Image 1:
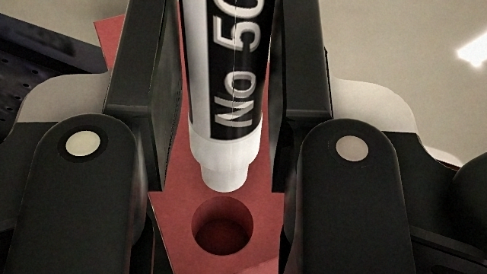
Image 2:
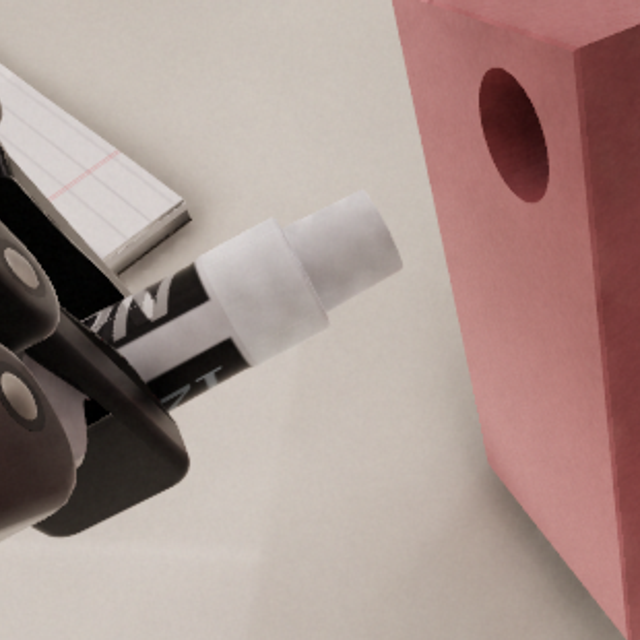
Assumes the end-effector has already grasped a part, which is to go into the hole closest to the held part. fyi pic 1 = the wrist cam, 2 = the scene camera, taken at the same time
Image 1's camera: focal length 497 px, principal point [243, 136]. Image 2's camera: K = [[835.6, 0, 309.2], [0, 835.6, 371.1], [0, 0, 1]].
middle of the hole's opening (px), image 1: [222, 224]
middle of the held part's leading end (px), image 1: [224, 172]
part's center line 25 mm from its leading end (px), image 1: [225, 109]
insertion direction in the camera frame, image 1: [-0.04, 0.50, 0.87]
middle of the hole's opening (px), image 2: [512, 137]
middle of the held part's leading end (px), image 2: [382, 229]
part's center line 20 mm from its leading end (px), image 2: [252, 299]
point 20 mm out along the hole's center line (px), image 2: [371, 193]
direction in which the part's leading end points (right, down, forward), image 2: [0.88, -0.47, -0.04]
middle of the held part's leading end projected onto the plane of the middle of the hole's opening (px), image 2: [508, 178]
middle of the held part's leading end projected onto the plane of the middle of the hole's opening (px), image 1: [223, 200]
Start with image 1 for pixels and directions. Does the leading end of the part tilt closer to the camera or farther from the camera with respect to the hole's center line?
closer
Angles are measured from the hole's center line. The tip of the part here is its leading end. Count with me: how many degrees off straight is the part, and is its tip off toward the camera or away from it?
9 degrees, toward the camera.
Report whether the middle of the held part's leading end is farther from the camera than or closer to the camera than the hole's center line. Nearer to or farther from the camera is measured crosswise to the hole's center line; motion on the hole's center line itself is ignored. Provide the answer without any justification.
farther
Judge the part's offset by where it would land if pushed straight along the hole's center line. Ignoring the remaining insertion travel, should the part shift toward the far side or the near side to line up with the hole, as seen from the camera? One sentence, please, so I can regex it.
It should shift toward the near side.
